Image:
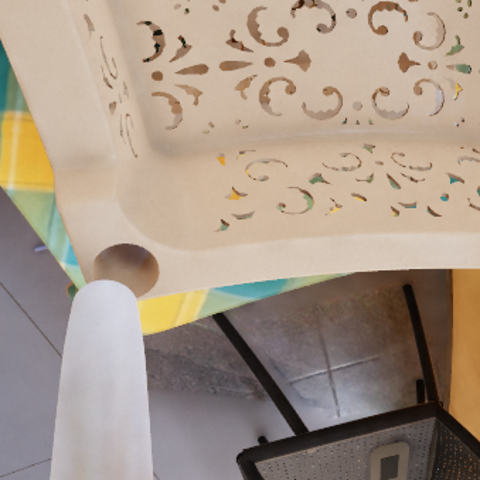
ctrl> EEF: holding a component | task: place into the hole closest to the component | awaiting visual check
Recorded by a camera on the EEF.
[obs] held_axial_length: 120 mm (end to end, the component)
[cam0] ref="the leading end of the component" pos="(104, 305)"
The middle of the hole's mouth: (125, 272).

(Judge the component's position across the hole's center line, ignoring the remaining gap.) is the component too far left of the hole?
yes
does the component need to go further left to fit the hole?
no
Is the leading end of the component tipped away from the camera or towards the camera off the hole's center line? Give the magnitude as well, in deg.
away, 1 deg
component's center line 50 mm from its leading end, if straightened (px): (102, 477)
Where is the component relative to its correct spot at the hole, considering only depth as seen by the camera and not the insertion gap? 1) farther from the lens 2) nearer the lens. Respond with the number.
1
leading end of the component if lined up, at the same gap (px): (125, 289)
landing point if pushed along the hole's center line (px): (105, 287)
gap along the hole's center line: 8.0 mm
